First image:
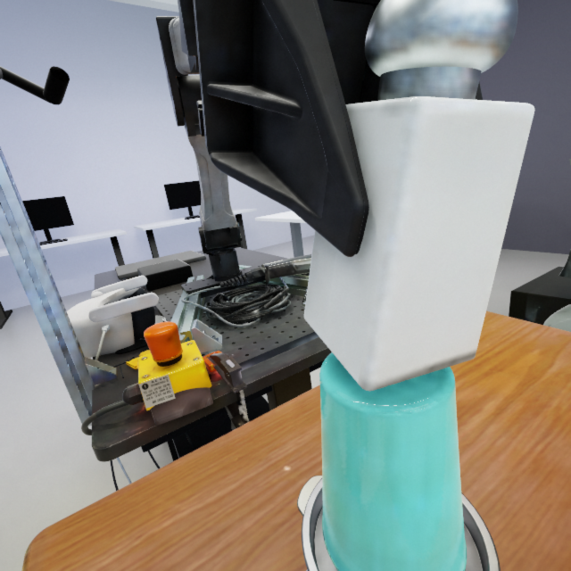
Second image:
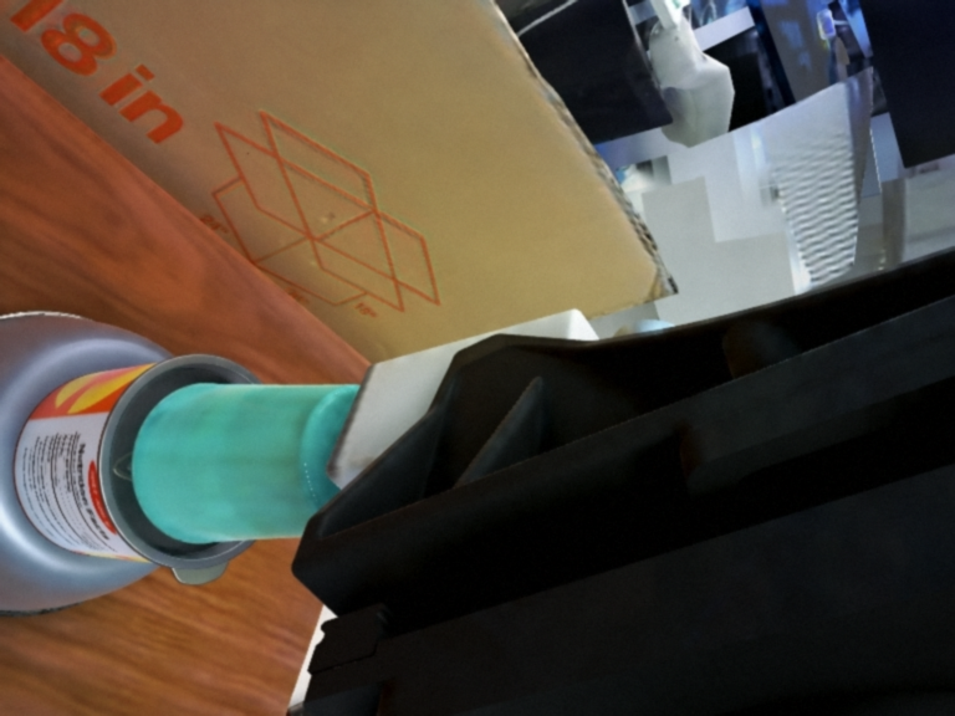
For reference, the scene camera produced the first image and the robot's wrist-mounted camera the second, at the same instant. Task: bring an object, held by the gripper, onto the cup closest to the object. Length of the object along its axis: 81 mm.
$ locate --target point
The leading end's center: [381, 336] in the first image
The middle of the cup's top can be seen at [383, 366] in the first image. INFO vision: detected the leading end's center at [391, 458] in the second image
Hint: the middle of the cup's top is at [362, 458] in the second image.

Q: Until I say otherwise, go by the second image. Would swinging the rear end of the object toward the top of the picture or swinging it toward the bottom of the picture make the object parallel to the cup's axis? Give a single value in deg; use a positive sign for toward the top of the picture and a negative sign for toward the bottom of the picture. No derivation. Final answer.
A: -11

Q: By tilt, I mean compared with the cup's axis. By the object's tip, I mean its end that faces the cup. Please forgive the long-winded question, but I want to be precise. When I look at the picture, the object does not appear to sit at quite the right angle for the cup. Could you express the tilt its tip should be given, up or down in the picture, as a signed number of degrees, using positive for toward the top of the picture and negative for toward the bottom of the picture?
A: +11°

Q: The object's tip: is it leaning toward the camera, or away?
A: toward

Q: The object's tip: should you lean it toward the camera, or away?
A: away

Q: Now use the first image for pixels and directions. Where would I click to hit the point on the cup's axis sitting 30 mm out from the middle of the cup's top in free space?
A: [379, 270]

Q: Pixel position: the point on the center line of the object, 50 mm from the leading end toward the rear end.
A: [414, 149]

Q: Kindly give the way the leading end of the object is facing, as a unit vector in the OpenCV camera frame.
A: [-0.01, 0.90, 0.44]

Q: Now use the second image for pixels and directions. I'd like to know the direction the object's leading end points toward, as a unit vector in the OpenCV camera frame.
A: [-0.82, 0.28, 0.50]

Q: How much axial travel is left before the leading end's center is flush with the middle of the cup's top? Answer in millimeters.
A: 10.0 mm

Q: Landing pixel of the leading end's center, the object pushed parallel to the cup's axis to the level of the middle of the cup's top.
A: [362, 459]

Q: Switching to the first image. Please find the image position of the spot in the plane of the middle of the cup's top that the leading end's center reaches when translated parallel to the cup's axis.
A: [382, 366]

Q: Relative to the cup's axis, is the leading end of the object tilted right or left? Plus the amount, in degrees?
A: left, 10°

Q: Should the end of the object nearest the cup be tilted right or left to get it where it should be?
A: right
